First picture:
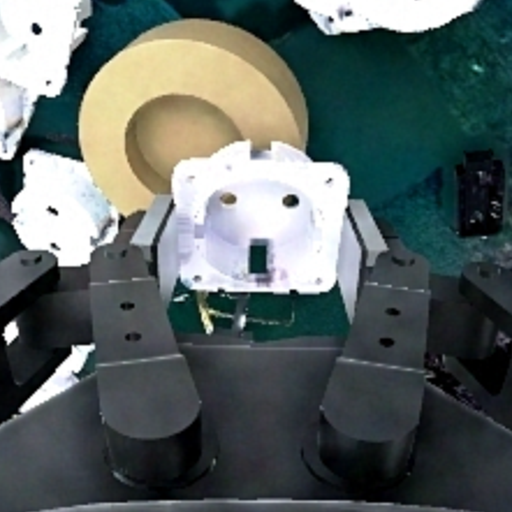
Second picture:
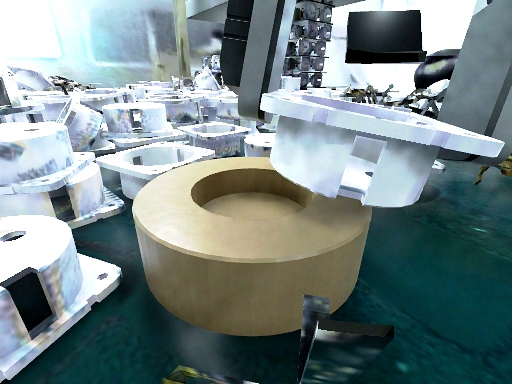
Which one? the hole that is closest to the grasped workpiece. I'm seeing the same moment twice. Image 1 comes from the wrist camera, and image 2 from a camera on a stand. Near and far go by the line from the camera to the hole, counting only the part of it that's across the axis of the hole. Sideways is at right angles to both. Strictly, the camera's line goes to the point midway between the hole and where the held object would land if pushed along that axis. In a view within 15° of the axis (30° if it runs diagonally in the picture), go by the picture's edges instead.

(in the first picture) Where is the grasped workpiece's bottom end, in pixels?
(259,198)
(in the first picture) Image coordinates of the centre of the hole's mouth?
(184,153)
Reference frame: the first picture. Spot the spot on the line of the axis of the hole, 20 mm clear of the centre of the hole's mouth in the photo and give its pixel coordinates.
(165,186)
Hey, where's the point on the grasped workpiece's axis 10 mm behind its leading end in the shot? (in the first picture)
(259,216)
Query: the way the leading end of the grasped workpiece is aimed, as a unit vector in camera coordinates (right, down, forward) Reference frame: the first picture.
[-0.04, -0.50, 0.87]
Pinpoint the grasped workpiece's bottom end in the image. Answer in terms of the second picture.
(339,173)
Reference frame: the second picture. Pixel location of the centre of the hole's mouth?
(253,188)
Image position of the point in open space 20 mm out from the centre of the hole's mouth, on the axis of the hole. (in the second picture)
(253,130)
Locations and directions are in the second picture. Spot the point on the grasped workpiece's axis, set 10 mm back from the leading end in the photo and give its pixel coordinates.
(350,139)
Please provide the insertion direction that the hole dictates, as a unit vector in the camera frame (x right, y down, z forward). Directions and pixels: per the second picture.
[-0.02, 0.91, 0.41]
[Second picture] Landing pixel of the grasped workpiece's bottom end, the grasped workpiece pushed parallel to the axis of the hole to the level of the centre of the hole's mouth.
(334,205)
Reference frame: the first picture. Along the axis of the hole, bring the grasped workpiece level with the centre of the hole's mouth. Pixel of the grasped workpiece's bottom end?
(264,180)
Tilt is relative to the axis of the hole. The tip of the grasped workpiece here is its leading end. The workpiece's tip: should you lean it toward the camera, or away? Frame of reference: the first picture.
toward
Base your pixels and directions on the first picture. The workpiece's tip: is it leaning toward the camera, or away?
away
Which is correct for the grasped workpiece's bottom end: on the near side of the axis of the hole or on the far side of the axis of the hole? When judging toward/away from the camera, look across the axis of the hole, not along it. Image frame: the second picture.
near side
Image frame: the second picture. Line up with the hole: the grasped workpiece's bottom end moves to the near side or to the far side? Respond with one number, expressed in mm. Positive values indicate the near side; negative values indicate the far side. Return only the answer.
-8.0
